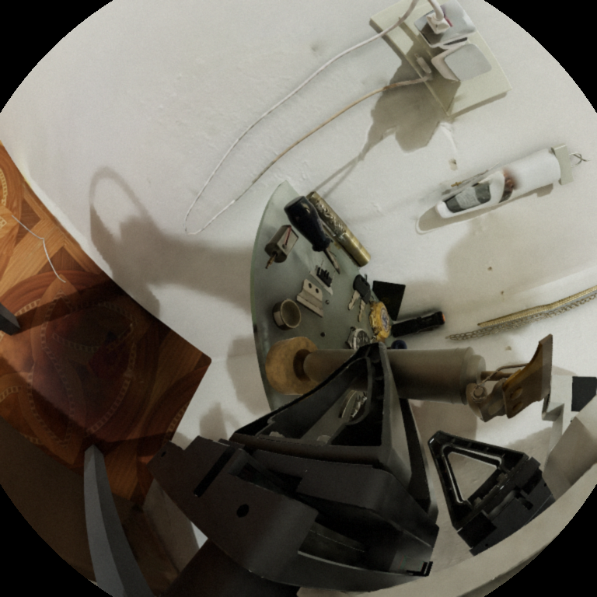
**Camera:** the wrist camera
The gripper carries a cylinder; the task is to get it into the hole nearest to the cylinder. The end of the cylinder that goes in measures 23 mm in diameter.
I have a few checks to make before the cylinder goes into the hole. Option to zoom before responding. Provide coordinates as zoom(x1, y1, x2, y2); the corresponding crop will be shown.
zoom(250, 320, 350, 420)
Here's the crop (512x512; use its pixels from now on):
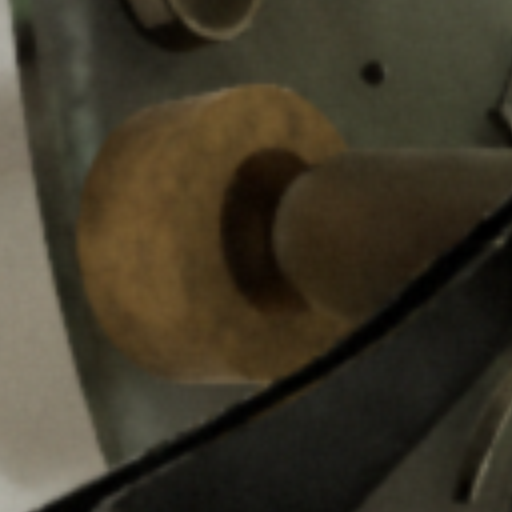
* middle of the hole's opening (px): (281, 232)
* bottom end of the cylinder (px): (330, 231)
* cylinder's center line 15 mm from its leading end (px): (400, 240)
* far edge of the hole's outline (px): (335, 226)
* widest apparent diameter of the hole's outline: 173 px
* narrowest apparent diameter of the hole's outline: 115 px
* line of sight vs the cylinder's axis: 36°
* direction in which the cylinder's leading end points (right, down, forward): [-0.53, 0.15, 0.83]
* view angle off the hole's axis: 49°
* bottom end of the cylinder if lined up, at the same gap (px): (316, 228)
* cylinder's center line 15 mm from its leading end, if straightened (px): (421, 220)
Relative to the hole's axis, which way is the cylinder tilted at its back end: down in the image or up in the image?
down
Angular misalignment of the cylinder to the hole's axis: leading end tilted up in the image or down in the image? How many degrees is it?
8° up
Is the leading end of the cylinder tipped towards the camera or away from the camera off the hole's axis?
away
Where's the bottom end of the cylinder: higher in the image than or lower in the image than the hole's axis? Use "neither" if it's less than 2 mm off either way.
neither
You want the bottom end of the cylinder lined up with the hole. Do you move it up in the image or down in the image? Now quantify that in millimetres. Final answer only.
1 mm up
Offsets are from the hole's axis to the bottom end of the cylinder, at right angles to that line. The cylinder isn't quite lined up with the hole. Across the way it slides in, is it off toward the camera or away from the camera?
away
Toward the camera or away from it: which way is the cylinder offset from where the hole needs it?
Away
